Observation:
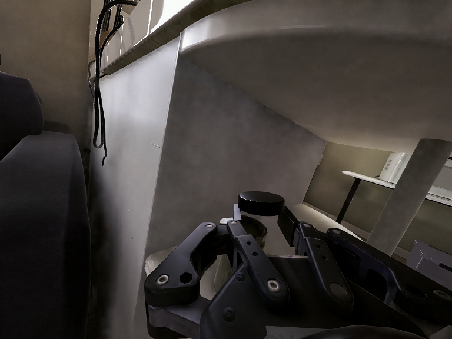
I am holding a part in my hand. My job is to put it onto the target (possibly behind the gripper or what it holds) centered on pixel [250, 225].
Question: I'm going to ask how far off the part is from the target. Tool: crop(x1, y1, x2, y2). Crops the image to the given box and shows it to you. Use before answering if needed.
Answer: crop(200, 180, 300, 280)
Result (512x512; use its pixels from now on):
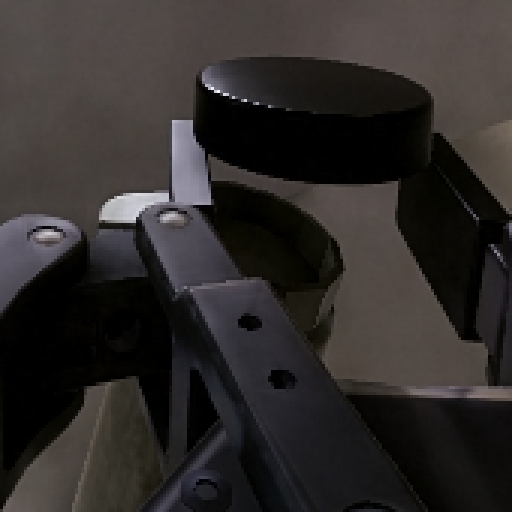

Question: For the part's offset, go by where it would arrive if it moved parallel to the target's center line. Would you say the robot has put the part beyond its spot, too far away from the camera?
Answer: No

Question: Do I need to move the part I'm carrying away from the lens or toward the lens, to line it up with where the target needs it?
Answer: I need to move it away from the lens.

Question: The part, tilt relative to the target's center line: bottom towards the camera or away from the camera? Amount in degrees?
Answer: towards, 4°

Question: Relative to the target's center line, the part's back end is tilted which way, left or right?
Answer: left

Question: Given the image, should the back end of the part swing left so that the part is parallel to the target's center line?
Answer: no
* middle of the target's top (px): (256, 230)
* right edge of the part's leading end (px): (430, 157)
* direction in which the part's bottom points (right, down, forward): [-0.04, 1.00, 0.09]

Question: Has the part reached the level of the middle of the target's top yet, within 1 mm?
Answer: no
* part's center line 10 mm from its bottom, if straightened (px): (323, 95)
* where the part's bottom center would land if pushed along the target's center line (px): (268, 259)
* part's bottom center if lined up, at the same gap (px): (292, 118)
